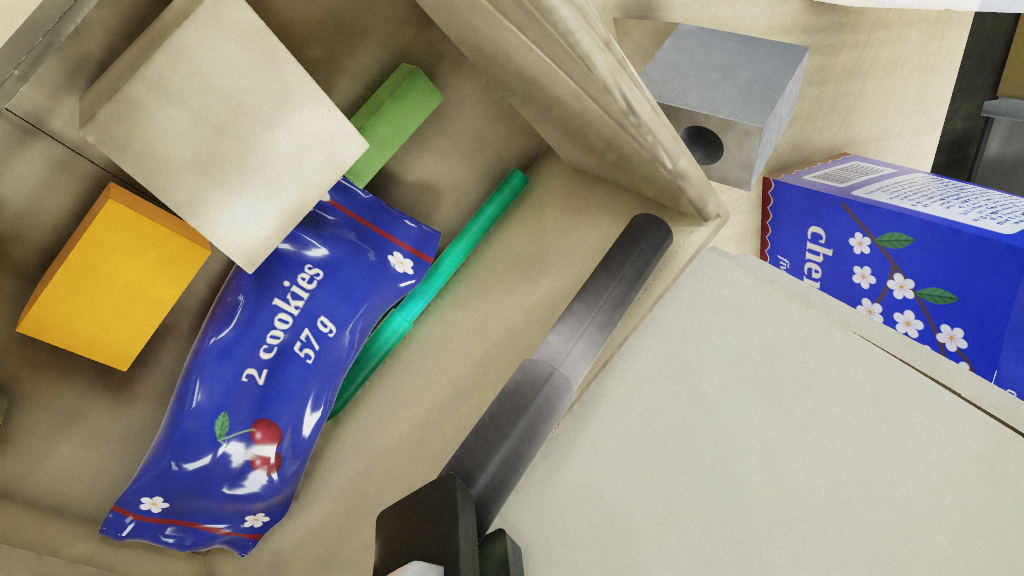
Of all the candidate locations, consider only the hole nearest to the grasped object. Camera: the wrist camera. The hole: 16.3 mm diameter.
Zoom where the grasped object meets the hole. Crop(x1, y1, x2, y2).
crop(530, 90, 820, 380)
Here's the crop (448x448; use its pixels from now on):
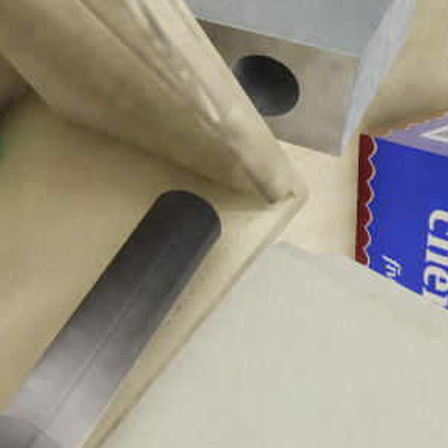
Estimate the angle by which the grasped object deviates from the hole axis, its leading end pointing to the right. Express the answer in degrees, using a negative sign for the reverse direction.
2
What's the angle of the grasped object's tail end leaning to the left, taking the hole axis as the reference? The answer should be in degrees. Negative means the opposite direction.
2
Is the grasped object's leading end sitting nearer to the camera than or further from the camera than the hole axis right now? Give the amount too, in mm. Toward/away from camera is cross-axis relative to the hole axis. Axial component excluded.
Further, 3.5 mm
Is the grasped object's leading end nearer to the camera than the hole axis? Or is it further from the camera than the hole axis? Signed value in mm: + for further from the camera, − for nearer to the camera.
3.5
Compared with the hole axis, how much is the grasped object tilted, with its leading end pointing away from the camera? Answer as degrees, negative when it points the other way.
3
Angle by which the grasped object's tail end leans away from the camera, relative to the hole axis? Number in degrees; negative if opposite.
-3
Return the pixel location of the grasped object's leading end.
(188, 217)
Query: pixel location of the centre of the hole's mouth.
(262, 86)
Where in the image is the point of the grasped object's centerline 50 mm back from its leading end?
(68, 390)
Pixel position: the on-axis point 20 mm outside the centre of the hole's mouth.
(226, 143)
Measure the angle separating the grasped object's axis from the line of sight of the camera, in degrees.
48°
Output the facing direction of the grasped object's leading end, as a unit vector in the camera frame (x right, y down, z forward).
[0.54, -0.67, 0.51]
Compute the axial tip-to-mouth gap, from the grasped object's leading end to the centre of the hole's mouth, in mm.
39.3 mm
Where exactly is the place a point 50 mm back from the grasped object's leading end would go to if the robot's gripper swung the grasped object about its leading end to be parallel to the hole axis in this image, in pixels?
(71, 400)
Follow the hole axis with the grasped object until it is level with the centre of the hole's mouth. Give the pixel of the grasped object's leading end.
(263, 100)
